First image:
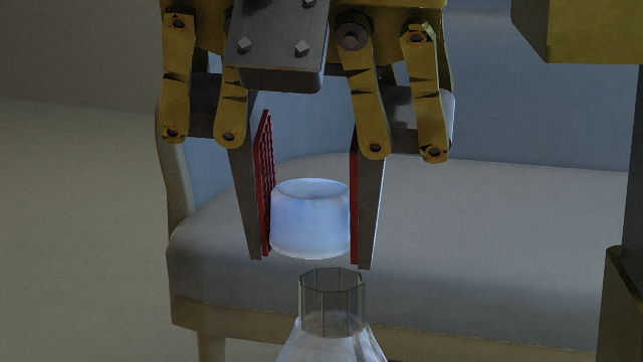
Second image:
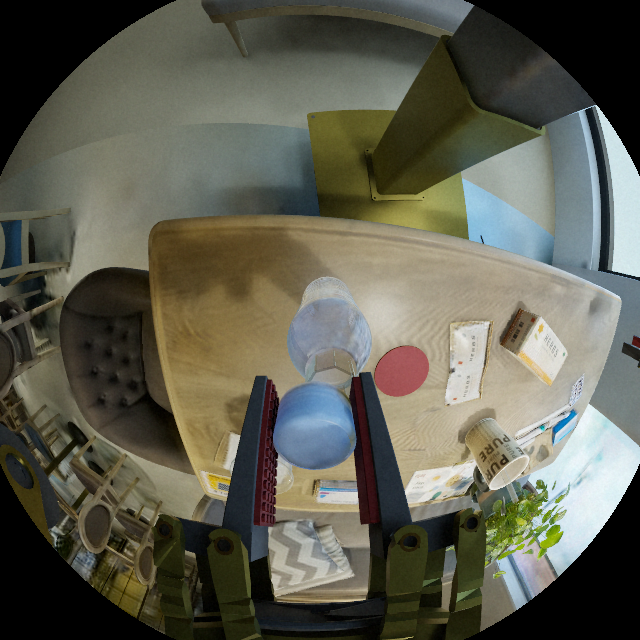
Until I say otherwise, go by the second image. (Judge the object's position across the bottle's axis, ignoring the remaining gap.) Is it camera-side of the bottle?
No.
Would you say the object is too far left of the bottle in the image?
Yes
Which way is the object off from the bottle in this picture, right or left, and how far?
Left, 8 mm
